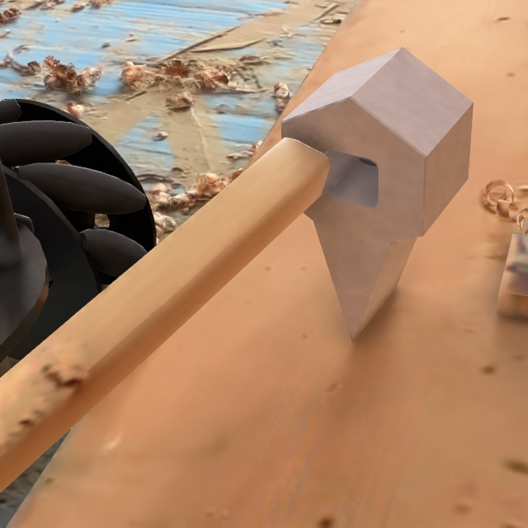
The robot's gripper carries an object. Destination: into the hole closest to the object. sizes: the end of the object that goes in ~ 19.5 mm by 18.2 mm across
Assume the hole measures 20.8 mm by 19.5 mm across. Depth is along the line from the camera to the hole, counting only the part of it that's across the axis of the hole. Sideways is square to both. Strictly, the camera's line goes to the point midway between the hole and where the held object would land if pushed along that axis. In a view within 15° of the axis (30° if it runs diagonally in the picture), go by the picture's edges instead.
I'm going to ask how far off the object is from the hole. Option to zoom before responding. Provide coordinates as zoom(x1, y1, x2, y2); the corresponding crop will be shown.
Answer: zoom(180, 20, 450, 290)
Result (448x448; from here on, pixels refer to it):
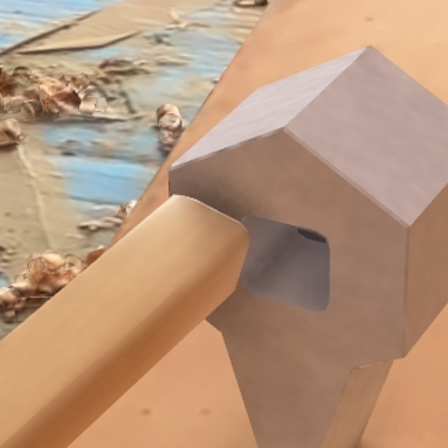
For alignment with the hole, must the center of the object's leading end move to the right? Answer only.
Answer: Yes
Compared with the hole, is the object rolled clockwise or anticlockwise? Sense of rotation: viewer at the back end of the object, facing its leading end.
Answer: Clockwise
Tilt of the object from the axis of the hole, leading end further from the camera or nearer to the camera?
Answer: Further
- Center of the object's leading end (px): (207, 240)
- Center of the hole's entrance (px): (284, 263)
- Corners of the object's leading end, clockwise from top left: (180, 188), (256, 226), (234, 291), (161, 252)
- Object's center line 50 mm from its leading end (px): (84, 350)
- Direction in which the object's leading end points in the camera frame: [0.49, -0.48, 0.73]
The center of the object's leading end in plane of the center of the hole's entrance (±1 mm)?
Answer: No
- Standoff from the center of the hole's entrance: 5.6 mm
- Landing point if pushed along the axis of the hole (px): (220, 227)
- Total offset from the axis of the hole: 15.4 mm
